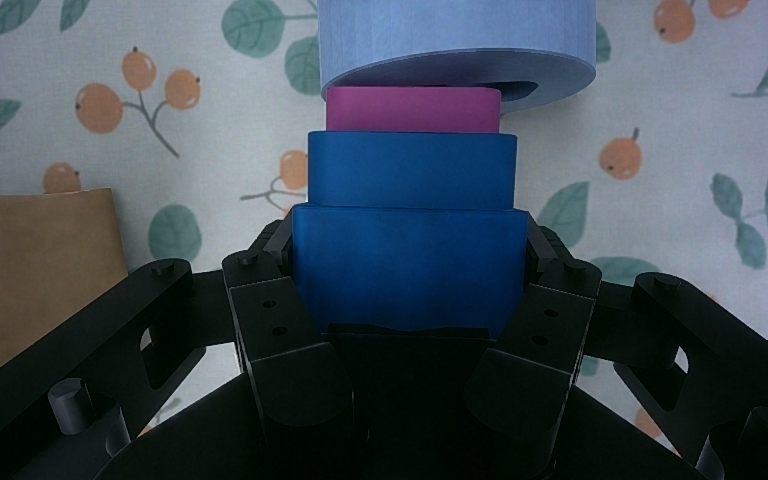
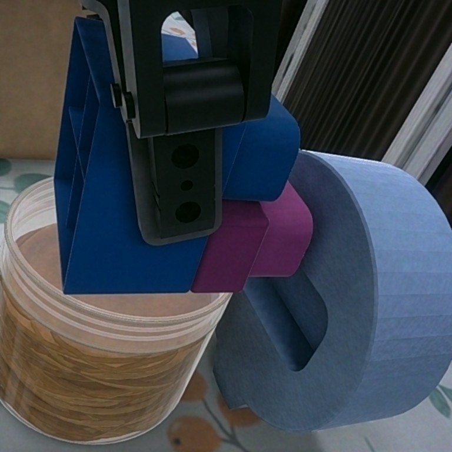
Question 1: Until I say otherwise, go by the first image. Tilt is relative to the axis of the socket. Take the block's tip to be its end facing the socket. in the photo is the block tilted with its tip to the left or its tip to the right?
right
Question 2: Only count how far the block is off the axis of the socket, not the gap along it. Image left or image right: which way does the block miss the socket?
Image left
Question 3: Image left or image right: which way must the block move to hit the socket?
Image right
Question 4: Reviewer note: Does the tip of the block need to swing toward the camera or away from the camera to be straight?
The tip needs to swing 3° away from the camera.
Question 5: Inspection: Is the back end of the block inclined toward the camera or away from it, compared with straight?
The back end is inclined 3° away from the camera.
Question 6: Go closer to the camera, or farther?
Farther.
